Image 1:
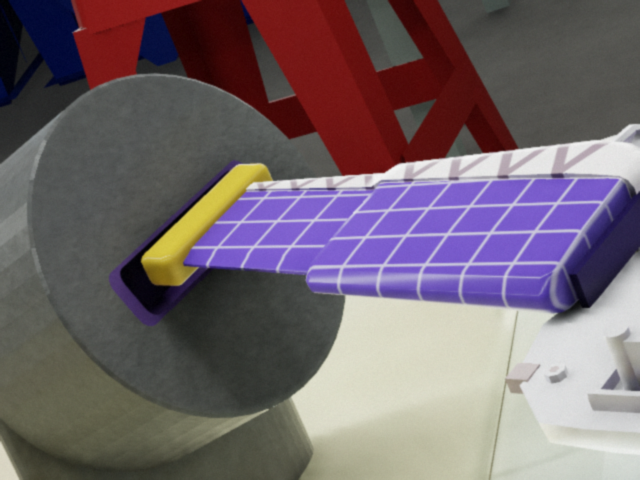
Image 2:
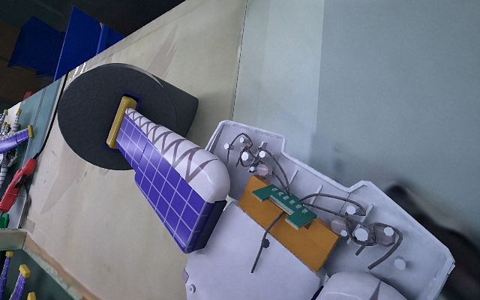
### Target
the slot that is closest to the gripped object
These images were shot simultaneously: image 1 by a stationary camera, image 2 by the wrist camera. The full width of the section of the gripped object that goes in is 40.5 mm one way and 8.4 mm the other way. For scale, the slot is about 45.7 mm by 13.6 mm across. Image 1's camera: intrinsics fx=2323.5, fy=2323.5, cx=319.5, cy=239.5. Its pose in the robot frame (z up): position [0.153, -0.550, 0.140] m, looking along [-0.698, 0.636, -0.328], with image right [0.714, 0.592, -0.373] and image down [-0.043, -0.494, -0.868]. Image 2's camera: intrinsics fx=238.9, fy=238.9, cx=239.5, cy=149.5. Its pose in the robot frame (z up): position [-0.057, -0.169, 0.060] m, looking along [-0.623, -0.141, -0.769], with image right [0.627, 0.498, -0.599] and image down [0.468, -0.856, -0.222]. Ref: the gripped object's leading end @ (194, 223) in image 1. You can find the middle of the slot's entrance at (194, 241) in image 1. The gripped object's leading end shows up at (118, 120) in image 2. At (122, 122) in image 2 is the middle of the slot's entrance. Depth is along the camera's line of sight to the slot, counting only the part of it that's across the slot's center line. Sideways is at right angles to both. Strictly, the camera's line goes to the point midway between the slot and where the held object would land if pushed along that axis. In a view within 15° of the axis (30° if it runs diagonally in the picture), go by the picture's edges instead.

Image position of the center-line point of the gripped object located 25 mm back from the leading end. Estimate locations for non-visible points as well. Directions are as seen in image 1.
(274, 223)

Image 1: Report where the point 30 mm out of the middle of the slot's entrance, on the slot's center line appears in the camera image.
(261, 194)

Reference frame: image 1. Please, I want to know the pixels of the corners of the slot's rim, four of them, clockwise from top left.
(115, 273), (231, 166), (268, 210), (154, 319)

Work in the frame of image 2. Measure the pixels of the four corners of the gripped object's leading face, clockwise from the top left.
(122, 94), (132, 98), (115, 144), (104, 142)

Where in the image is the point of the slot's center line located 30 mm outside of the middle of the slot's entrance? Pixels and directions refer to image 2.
(120, 133)

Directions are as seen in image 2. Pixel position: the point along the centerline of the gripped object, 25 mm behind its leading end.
(132, 133)

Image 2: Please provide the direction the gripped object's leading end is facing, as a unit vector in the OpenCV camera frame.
[-0.68, -0.45, 0.57]

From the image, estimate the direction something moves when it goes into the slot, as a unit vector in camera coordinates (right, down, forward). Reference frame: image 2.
[-0.38, -0.36, 0.85]

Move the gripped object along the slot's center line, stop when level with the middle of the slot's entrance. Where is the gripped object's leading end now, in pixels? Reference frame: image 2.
(118, 119)

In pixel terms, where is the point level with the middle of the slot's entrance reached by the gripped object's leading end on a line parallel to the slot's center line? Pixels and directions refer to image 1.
(188, 227)

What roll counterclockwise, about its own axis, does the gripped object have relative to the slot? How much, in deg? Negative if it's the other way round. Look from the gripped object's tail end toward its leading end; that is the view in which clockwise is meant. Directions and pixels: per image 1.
1

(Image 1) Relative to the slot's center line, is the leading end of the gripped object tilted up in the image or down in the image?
Up

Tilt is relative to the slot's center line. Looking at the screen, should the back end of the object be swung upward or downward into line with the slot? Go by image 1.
upward

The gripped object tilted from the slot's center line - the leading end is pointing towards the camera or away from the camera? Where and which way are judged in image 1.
Towards

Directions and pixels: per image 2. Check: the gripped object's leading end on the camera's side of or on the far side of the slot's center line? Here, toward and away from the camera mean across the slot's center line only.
Camera's side

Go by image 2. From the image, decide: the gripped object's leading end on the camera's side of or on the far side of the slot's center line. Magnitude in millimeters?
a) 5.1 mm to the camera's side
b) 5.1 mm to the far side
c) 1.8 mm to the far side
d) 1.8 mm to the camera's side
d

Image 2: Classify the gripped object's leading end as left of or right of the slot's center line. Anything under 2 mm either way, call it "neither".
Left
